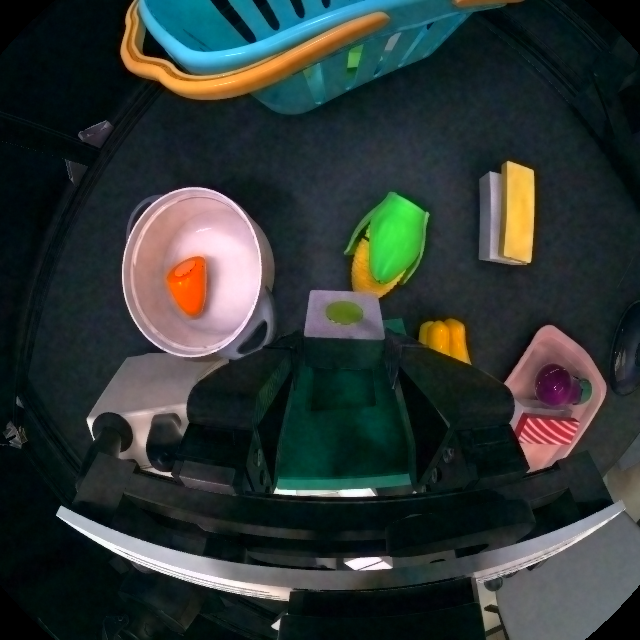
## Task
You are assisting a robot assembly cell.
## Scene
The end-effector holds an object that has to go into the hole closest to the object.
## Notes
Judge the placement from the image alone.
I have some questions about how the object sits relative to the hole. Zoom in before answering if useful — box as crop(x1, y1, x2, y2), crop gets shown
crop(240, 260, 420, 440)
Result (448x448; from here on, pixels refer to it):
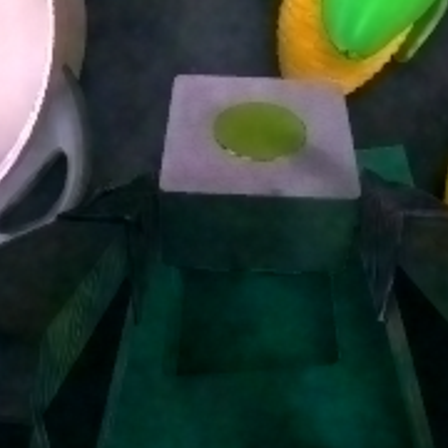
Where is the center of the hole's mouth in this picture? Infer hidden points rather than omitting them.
x=249, y=302
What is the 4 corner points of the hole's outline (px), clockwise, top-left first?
x=174, y=249, x=327, y=234, x=340, y=363, x=160, y=376
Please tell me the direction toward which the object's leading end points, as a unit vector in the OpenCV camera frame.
[-0.01, 0.77, 0.64]
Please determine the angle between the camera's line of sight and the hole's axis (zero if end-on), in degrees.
40.8 degrees
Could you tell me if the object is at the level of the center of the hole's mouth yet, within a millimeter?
No
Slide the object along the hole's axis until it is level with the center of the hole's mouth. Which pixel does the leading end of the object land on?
x=263, y=265
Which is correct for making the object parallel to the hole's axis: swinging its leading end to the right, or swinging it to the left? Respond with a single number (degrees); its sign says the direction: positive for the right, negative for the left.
10.4
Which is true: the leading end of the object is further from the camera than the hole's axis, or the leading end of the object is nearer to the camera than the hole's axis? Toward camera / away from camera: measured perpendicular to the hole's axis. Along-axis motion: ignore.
Further
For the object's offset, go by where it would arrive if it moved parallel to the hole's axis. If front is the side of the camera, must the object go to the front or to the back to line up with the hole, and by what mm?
To the front, 10.2 mm.
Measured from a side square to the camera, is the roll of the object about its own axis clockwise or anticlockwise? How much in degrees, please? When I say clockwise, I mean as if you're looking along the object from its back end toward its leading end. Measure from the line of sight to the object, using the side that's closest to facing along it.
Anticlockwise, 3.5 degrees
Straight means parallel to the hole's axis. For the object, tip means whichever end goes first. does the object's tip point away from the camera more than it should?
yes
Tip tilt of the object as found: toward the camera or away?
As found, the tip is tilted 3.9° away from the camera.
